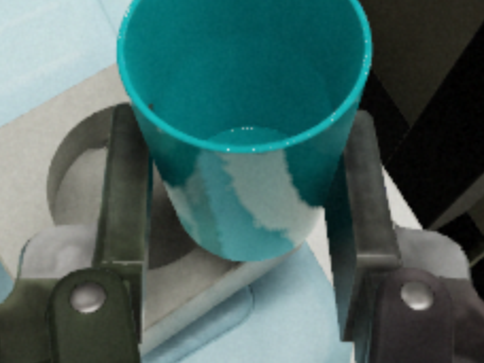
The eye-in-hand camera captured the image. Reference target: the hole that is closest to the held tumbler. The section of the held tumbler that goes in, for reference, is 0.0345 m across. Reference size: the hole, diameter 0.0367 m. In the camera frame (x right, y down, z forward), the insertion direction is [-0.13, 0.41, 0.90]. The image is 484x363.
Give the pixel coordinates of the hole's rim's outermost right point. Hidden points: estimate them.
(224, 192)

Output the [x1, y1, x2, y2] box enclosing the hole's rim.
[46, 102, 224, 270]

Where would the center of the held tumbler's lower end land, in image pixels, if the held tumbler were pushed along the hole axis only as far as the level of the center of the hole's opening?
(248, 200)

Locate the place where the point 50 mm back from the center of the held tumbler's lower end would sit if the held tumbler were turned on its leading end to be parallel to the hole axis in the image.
(278, 100)

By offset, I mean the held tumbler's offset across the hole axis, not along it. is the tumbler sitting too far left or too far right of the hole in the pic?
too far right

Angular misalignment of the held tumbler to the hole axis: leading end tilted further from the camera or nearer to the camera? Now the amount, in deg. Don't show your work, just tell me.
nearer, 10°

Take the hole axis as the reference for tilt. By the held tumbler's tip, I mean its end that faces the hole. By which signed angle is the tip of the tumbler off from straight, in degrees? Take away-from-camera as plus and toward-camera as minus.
-10°

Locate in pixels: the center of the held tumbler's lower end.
(250, 193)

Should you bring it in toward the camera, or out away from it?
Out away from it

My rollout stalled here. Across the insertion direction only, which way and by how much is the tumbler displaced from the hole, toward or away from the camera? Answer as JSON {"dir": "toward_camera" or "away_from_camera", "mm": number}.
{"dir": "toward_camera", "mm": 1.1}

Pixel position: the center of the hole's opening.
(136, 183)

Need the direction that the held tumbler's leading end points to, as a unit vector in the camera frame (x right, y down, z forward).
[-0.02, 0.56, 0.83]

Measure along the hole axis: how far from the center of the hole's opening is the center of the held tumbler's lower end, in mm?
5.1 mm

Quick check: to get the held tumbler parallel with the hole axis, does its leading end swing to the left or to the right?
left

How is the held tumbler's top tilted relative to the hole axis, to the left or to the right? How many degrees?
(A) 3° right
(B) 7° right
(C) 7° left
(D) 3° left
C

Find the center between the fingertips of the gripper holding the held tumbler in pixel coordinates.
(239, 135)

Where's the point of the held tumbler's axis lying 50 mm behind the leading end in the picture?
(245, 51)

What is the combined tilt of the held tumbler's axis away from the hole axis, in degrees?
12°
